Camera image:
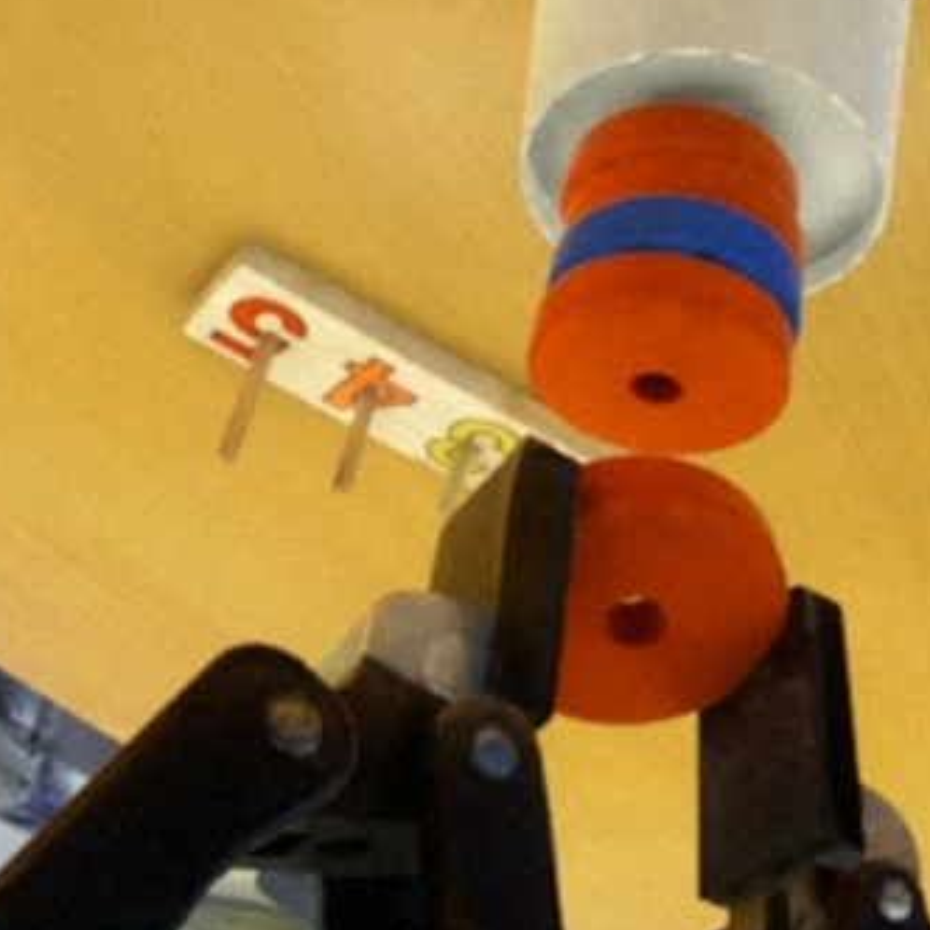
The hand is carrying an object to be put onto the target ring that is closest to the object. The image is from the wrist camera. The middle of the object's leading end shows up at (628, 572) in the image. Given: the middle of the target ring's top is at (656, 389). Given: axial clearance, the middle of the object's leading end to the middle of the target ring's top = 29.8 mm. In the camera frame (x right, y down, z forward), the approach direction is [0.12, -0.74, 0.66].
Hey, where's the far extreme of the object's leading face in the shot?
(625, 679)
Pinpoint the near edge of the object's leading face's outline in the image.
(632, 448)
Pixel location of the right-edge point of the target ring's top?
(788, 407)
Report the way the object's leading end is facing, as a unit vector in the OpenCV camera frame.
[-0.10, -0.39, 0.91]
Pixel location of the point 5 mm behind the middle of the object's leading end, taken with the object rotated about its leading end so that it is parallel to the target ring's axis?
(623, 607)
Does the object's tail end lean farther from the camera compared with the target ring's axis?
no
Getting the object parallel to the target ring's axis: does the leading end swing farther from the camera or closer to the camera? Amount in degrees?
25.9 degrees closer
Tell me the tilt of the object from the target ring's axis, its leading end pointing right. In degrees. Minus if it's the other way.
-10.5
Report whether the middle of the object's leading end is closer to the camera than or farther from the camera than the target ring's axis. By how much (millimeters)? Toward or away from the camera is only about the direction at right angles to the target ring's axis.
2.3 mm closer
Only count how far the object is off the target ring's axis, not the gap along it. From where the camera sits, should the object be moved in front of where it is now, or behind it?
behind
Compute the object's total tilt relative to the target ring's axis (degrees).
27.9
